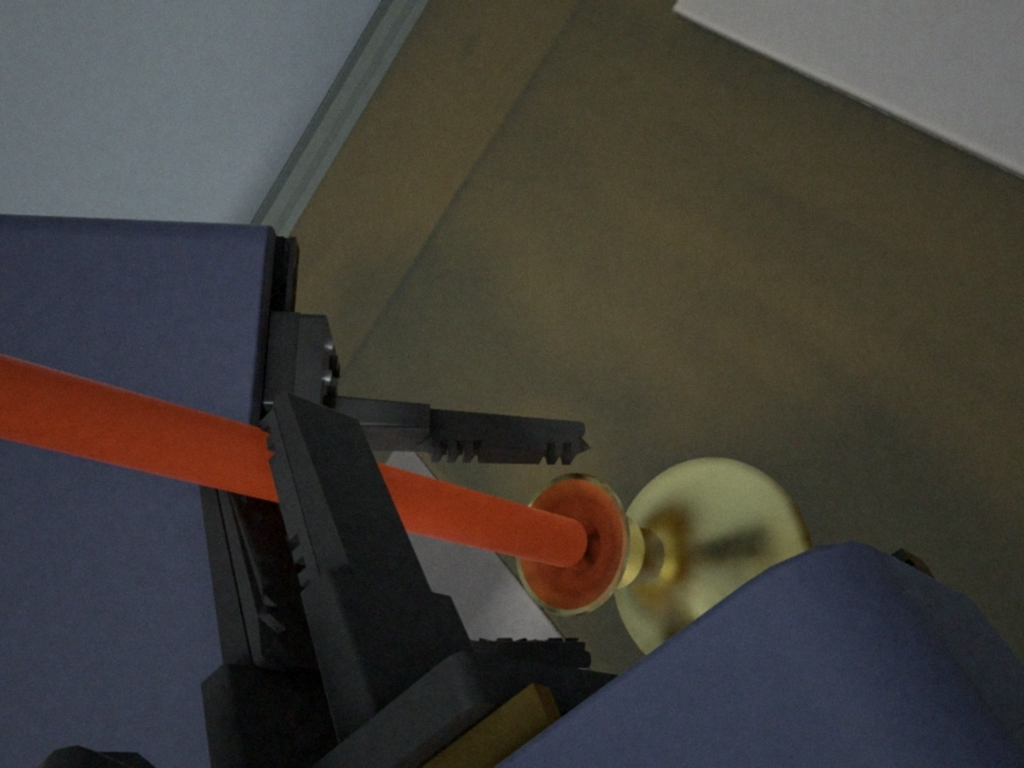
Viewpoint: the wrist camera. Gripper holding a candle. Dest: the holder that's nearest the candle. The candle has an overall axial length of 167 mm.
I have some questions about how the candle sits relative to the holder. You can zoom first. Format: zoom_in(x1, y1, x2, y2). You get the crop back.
zoom_in(430, 360, 750, 680)
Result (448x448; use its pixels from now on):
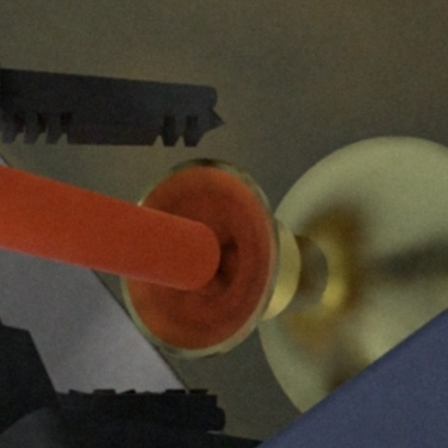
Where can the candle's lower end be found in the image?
(194, 256)
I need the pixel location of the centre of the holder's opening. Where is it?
(193, 256)
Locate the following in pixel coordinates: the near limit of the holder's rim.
(265, 269)
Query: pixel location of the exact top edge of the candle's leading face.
(200, 223)
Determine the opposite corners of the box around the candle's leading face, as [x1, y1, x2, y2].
[166, 222, 223, 291]
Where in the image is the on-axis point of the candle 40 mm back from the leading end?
(41, 217)
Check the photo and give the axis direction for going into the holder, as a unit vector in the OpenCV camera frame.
[0.65, 0.23, 0.73]
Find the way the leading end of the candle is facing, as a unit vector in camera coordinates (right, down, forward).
[0.61, 0.27, 0.74]
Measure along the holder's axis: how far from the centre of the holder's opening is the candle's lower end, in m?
0.0062 m
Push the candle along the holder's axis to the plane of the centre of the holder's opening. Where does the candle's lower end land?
(215, 260)
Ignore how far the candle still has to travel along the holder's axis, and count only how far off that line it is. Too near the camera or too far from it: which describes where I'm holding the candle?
Too near the camera.
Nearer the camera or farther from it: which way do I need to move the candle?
Farther from it.
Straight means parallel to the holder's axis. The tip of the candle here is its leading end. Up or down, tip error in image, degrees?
Down 3°
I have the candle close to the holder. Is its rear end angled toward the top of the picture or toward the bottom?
Top
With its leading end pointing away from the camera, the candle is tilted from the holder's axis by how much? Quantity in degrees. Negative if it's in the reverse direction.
+2
